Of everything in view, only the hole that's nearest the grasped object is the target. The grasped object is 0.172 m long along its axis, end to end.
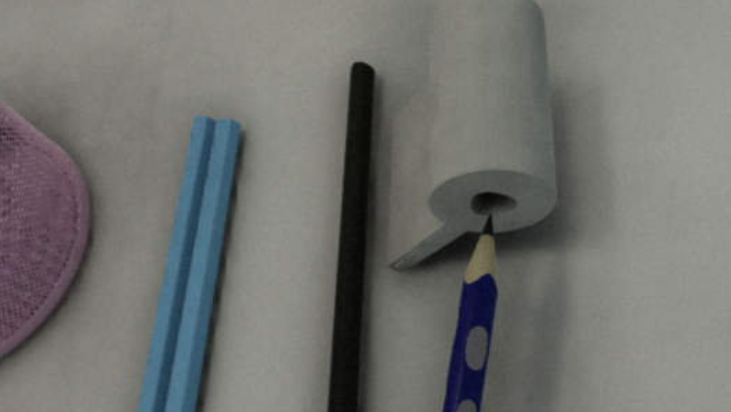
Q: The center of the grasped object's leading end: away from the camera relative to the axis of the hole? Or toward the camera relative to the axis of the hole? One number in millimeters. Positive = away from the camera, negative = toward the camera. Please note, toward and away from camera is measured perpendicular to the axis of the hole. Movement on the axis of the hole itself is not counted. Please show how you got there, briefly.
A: Leading end at x=490, y=215, hole at x=491, y=204
Gap along the axis ≈ 2.6 mm
Pushed straight in, it lands at x=490, y=203
Its miss has a component of 0.8 px toward the camera
Scale that way ≈ 2.43 px/mm
Offset = 0.8 / 2.43 = 0.3 mm
Final answer: -0.3

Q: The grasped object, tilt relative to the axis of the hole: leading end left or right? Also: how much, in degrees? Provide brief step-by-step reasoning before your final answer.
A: Leading end at x=490, y=215
30 mm back along its center line: x=467, y=360
If it were straight, that would be at x=494, y=359
The difference has a component of 27.4 px left
At about 5.38 px/mm, that's 27.4 / 5.38 = 5.1 mm
Its rear end leans asin(5.1 / 30) = 10° that way, so its leading end points right
Final answer: Right, 10°

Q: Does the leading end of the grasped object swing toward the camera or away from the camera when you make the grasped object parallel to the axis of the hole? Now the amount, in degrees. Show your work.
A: If it were straight, the grasped object would be seen about 62° from end-on
It's seen about 66° from end-on
Its rear end leans 66 - 62 = 4° away from the camera, so its leading end points toward the camera
Final answer: Away, 4°
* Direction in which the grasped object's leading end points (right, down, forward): [0.16, -0.95, 0.27]
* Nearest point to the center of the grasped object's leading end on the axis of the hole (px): x=492, y=215
